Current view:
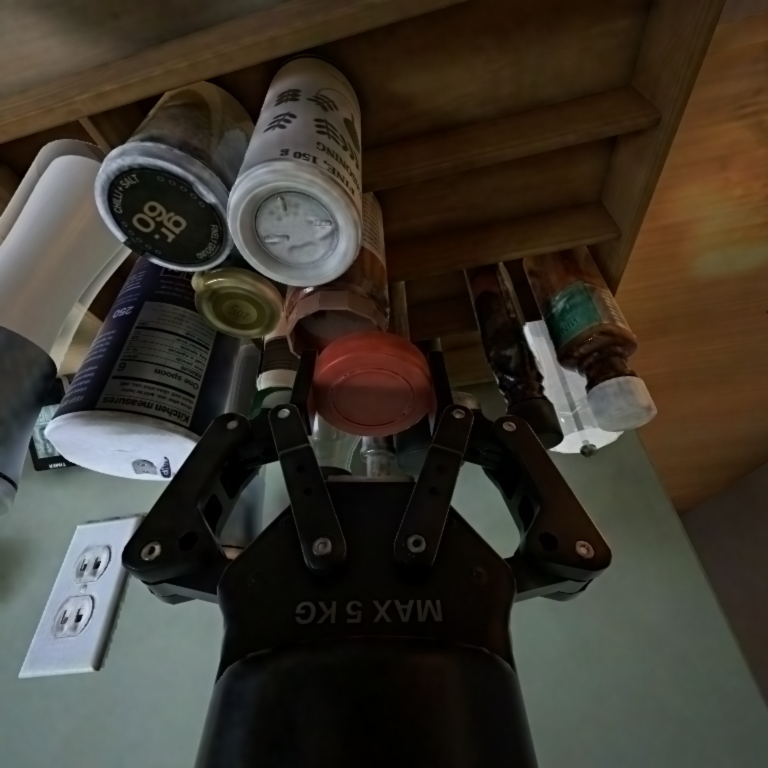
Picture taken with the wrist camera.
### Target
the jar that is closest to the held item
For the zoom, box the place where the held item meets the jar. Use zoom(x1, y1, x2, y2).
zoom(210, 220, 480, 490)
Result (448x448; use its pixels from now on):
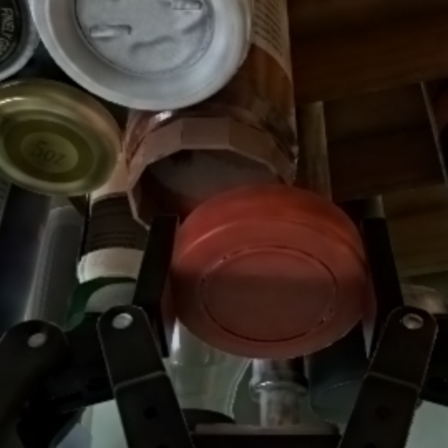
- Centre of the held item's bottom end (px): [268, 261]
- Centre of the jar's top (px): [210, 204]
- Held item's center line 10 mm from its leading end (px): [268, 285]
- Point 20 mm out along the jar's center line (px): [208, 258]
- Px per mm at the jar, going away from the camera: 2.2
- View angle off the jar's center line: 49°
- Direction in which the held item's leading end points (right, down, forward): [-0.03, -0.69, 0.73]
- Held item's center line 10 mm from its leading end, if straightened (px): [269, 290]
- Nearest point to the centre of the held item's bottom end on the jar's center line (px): [208, 251]
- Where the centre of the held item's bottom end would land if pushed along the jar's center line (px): [267, 214]
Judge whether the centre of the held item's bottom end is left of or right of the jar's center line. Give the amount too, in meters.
0.0171 m right
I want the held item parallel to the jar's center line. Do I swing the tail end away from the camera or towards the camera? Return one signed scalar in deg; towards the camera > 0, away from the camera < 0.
-12
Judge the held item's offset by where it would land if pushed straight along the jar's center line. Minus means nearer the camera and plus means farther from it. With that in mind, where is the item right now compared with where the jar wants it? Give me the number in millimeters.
+4.4 mm
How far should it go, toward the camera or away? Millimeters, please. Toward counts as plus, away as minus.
+4.4 mm
